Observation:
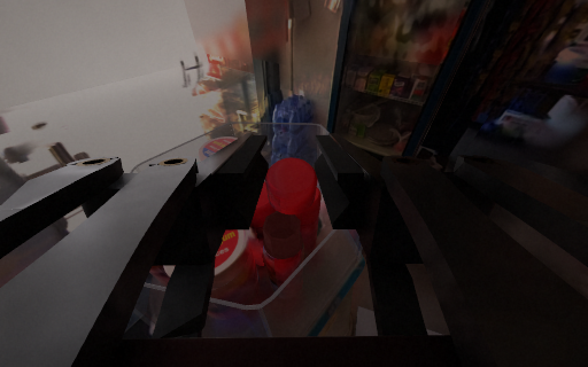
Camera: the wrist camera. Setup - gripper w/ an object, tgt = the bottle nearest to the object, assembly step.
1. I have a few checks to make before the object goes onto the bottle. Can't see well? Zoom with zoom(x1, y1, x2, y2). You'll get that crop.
zoom(230, 130, 350, 250)
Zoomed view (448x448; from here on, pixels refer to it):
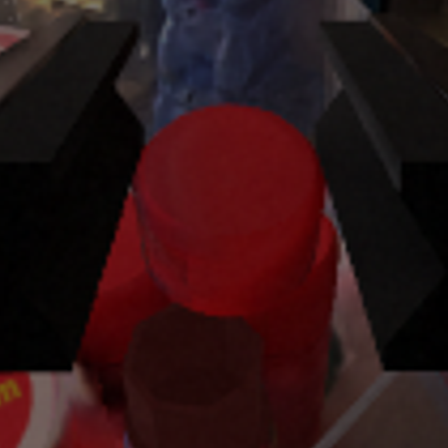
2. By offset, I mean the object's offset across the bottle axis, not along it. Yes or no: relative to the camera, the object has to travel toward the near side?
Yes
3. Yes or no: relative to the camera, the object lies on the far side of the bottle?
Yes
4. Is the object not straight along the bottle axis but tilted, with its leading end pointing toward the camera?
no
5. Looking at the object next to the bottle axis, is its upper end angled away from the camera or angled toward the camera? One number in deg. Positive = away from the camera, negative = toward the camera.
-9
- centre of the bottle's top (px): [193, 353]
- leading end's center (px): [229, 241]
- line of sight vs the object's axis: 35°
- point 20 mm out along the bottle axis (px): [186, 273]
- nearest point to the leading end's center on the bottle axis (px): [188, 302]
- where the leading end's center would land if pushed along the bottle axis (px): [231, 293]
